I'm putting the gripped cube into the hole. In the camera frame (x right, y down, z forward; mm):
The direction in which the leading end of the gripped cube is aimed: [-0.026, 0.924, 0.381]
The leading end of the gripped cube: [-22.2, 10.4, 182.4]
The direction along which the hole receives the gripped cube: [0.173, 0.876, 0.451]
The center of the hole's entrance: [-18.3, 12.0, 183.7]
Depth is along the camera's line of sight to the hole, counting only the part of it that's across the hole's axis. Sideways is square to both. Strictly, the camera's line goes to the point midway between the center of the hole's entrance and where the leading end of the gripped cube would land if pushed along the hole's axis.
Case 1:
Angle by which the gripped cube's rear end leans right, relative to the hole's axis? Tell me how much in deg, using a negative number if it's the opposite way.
12.2
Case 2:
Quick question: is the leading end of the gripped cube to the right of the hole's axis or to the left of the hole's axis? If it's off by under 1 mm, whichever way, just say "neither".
left
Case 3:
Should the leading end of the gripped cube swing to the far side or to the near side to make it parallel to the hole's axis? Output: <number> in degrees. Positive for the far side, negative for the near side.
2.2
